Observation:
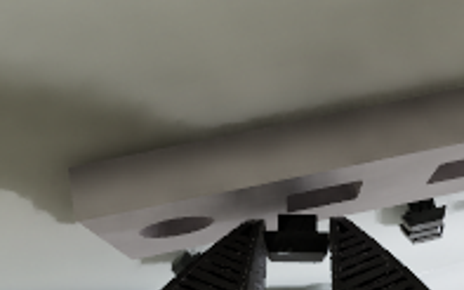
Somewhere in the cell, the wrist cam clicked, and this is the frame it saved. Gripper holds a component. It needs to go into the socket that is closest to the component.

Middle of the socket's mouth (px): (323, 197)
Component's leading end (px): (297, 219)
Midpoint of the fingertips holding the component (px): (297, 226)
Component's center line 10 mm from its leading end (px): (296, 257)
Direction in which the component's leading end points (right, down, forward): [0.02, -0.95, 0.30]
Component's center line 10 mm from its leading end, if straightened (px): (305, 256)
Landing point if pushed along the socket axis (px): (293, 203)
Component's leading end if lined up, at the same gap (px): (327, 213)
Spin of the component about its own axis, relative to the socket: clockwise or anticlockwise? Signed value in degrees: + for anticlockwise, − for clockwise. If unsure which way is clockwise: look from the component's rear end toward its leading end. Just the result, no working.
-1
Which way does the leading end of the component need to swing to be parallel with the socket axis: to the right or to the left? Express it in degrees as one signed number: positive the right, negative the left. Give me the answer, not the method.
-13
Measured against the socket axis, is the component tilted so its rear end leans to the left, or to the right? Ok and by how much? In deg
Left, 13°
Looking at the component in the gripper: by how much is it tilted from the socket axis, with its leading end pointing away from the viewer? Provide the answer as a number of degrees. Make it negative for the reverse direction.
4
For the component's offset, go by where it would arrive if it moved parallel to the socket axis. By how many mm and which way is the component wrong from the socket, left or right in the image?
7.9 mm left
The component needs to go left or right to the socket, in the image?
Right
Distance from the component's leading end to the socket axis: 7.9 mm
